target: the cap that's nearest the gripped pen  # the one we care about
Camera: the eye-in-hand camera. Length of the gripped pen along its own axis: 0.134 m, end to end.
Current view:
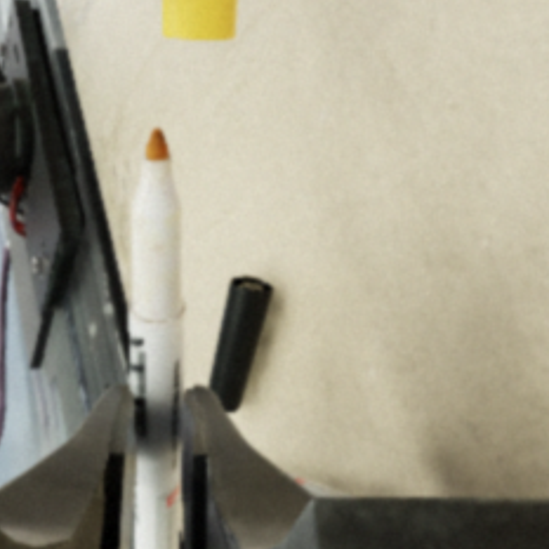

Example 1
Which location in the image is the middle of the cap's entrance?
(199, 36)
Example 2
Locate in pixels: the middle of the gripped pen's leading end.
(157, 128)
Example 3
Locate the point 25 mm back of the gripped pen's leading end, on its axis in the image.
(157, 264)
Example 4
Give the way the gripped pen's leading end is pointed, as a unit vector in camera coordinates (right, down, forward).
[0.00, -0.67, -0.74]
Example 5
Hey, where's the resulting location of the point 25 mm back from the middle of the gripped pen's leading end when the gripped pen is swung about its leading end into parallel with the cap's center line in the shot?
(157, 280)
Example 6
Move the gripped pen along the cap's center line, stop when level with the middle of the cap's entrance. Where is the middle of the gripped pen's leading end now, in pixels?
(157, 39)
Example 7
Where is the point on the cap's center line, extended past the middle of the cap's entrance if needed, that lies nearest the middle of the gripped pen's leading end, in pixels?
(197, 120)
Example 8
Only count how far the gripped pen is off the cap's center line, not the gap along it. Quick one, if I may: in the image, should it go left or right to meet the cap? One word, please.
right
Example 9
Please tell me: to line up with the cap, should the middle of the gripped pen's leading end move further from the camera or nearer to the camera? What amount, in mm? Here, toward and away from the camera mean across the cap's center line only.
Unclear from this view: probably between 1.0 mm further and 14.0 mm further. A closer look or another angle would help.
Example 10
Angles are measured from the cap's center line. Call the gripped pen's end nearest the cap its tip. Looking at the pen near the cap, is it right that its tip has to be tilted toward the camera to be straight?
No
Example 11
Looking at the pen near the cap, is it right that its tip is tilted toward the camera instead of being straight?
Yes
